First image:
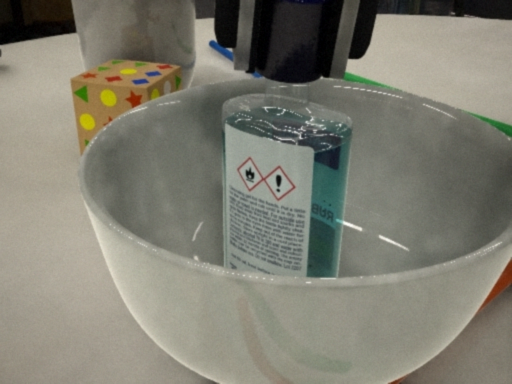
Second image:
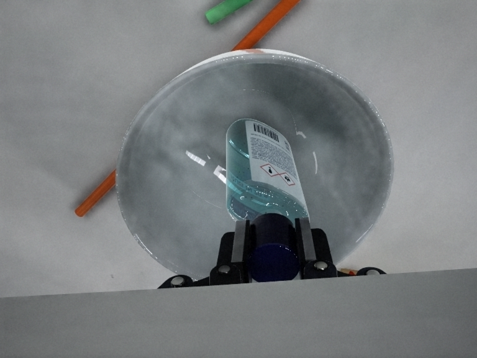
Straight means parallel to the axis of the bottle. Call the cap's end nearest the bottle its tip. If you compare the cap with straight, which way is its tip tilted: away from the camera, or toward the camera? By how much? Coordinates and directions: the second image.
Away from the camera, 6 degrees

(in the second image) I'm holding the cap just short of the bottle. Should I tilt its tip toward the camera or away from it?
Toward the camera.

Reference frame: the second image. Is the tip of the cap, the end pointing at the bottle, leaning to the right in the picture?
Yes

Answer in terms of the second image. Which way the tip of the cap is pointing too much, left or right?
It points too much to the right.

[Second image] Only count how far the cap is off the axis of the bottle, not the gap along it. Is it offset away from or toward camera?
Toward

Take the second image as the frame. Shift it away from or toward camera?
Away

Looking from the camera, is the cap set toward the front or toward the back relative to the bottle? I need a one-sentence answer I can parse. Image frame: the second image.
It is set toward the front.
